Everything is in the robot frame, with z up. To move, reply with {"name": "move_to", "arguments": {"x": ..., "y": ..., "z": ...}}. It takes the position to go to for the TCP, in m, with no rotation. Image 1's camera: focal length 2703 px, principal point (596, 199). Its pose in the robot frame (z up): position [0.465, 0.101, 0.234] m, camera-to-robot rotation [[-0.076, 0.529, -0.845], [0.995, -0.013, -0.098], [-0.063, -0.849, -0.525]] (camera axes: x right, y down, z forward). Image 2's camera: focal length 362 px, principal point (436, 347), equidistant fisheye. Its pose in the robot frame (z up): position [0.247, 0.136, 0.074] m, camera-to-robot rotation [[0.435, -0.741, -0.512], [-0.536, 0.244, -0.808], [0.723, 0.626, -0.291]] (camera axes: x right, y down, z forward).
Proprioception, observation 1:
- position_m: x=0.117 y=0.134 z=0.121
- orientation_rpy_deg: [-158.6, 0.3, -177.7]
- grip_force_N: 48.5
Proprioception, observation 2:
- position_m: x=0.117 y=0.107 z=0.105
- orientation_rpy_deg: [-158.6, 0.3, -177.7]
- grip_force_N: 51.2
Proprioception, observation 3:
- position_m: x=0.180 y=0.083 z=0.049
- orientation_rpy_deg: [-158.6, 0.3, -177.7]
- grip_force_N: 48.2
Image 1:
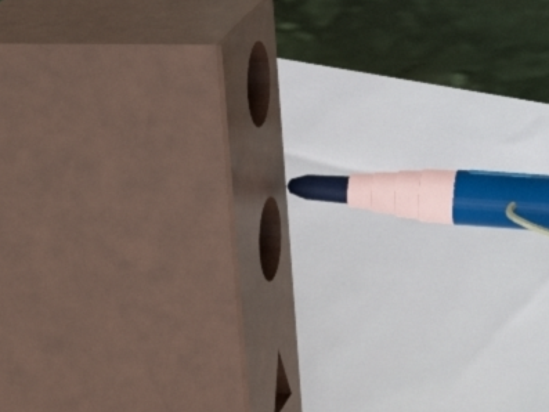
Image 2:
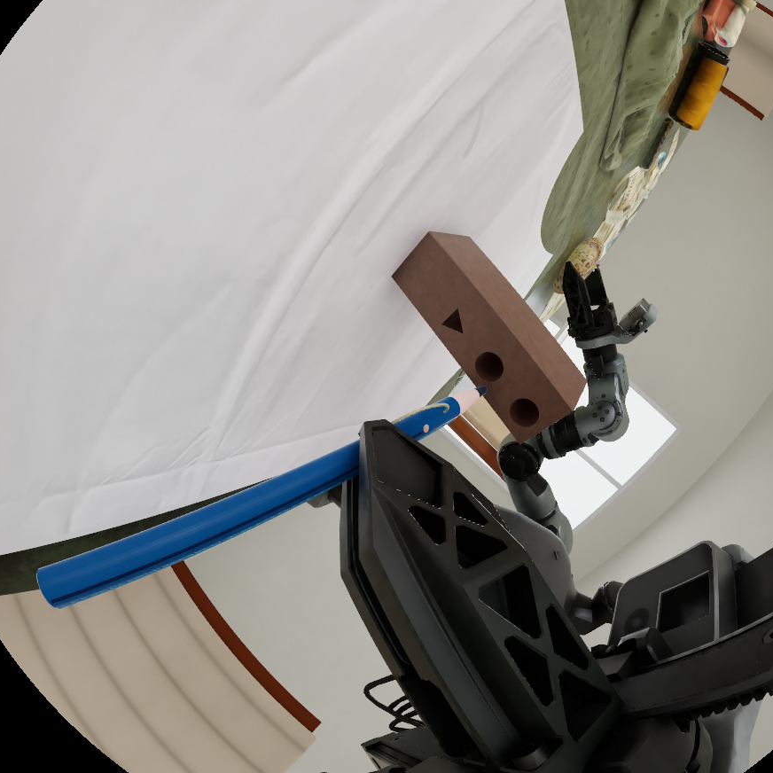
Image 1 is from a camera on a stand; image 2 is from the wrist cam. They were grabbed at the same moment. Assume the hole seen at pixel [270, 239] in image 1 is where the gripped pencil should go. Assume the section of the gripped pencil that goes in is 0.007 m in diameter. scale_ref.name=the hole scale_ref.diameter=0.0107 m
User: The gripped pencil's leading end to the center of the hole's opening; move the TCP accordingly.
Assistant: {"name": "move_to", "arguments": {"x": 0.187, "y": 0.082, "z": 0.045}}
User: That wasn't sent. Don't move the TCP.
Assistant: {"name": "move_to", "arguments": {"x": 0.180, "y": 0.083, "z": 0.049}}
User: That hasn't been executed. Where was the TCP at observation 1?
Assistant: x=0.117 y=0.134 z=0.121
